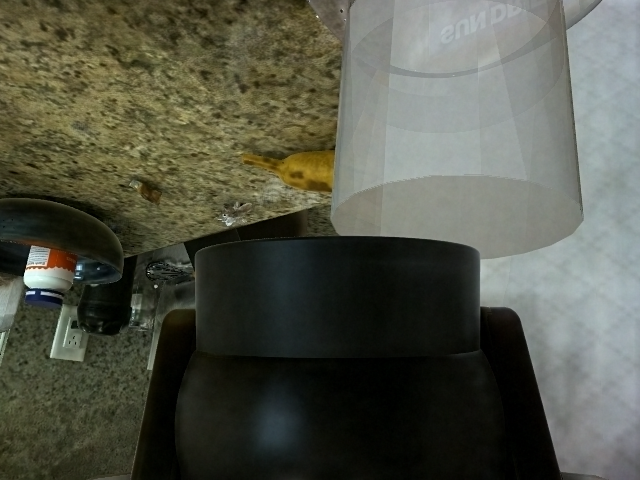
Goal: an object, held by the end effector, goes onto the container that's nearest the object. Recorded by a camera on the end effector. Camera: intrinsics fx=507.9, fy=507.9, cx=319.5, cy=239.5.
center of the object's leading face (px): [336, 256]
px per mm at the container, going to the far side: 2.1
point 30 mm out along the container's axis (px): [450, 407]
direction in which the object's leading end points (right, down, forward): [0.00, -0.99, 0.15]
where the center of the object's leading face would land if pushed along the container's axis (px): [338, 220]
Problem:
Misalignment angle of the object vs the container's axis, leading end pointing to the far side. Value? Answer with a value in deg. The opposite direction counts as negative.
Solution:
-10
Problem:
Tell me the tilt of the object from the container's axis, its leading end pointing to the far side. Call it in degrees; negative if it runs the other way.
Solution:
-10
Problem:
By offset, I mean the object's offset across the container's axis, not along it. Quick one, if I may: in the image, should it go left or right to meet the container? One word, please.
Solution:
right
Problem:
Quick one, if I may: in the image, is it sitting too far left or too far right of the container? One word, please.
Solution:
left
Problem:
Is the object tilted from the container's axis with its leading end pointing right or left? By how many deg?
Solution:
left, 3 deg
